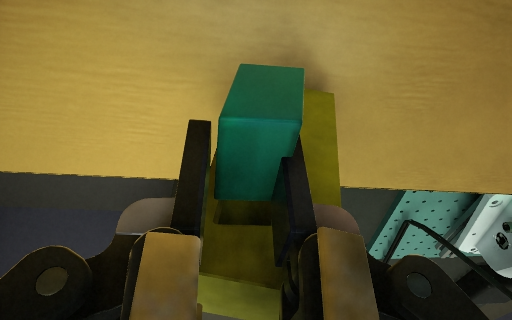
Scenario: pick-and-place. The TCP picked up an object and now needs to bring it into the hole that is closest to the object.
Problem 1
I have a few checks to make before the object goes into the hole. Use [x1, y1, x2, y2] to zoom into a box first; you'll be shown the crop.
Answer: [150, 10, 420, 280]
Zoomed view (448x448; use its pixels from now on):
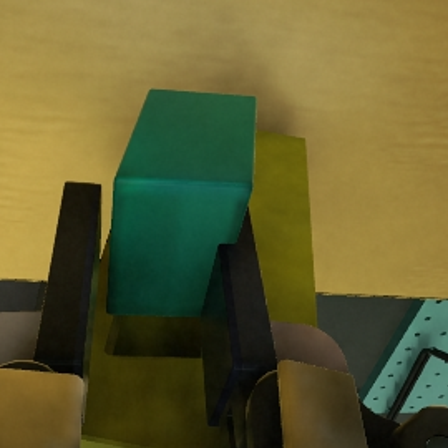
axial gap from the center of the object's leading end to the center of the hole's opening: 16.6 mm
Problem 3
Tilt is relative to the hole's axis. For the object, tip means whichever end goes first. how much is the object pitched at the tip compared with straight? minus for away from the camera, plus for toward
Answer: +3°
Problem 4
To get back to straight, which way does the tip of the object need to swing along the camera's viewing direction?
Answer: Away from the camera
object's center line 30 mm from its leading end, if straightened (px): (188, 153)
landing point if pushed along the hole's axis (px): (164, 309)
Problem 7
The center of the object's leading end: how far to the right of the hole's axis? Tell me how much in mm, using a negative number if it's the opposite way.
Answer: -0.2
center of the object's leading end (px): (171, 264)
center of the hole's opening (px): (166, 300)
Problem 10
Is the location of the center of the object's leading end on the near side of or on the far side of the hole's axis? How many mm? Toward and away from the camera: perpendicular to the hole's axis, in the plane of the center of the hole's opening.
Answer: near side, 2.6 mm
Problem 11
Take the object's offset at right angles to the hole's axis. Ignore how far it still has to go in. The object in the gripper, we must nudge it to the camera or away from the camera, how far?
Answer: Away from the camera, 2.6 mm.
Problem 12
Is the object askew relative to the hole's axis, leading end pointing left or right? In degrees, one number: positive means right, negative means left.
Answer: 1
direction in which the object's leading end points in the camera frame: [-0.10, 0.72, 0.69]
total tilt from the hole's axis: 3°
